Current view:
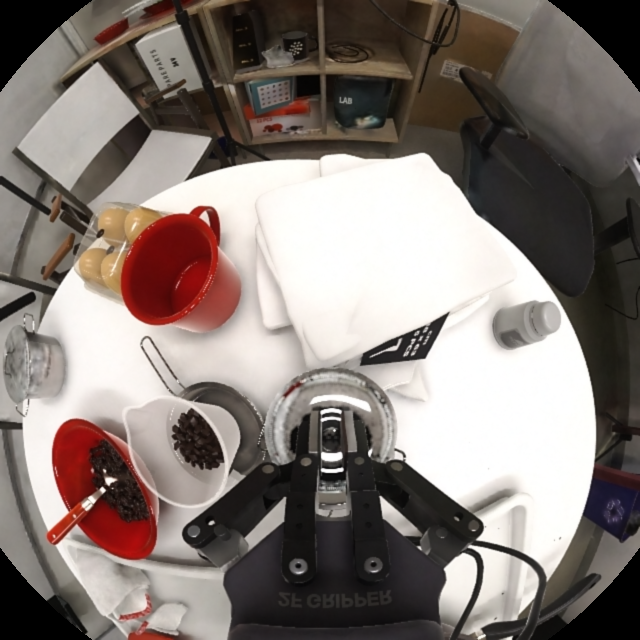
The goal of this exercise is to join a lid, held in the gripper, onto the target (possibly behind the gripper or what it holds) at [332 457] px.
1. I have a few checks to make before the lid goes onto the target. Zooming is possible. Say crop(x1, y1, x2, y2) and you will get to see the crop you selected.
crop(210, 240, 500, 530)
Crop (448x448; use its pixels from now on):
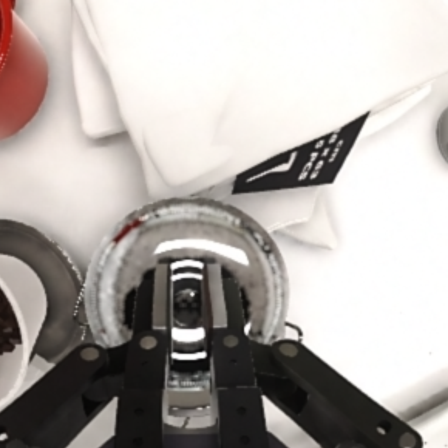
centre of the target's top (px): (189, 335)
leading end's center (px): (187, 298)
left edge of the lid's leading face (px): (85, 303)
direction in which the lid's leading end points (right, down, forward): [0.02, 0.18, 0.98]
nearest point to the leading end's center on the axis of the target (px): (189, 345)
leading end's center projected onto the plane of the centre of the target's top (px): (186, 291)
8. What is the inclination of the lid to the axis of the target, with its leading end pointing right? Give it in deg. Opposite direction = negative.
0
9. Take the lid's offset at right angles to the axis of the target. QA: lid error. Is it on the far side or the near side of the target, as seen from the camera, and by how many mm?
Near side, 23 mm
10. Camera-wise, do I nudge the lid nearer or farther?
farther
